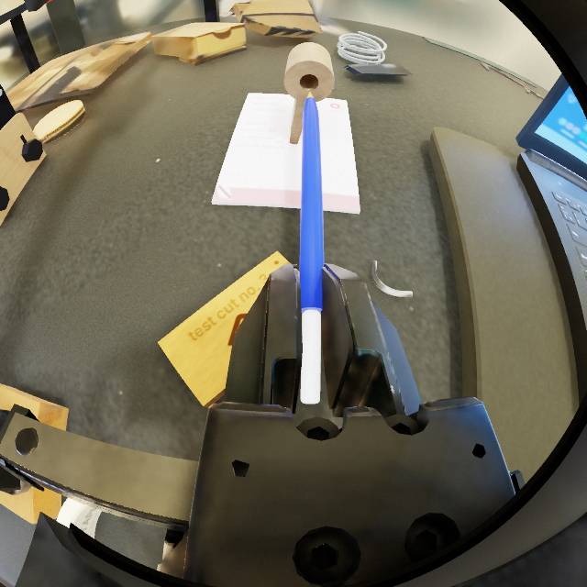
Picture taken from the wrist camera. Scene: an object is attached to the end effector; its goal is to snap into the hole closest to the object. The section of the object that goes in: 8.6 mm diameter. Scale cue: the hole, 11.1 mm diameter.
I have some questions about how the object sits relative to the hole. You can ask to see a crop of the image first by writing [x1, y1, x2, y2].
[250, 40, 350, 140]
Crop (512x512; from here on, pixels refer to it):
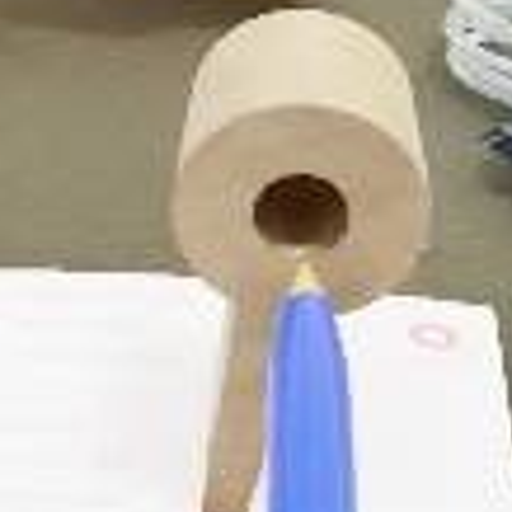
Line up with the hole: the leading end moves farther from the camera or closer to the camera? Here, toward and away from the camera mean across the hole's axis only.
Closer
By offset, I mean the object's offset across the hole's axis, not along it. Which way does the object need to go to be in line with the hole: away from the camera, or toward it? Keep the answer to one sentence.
It needs to go toward the camera.
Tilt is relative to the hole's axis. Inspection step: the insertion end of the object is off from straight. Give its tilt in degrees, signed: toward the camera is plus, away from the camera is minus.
6°
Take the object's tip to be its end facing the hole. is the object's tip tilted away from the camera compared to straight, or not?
no
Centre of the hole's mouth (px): (301, 215)
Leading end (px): (304, 266)
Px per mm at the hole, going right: 8.9
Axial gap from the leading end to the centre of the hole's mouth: 0.0003 m
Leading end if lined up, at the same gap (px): (301, 216)
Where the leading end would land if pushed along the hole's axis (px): (304, 265)
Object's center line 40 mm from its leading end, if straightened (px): (303, 433)
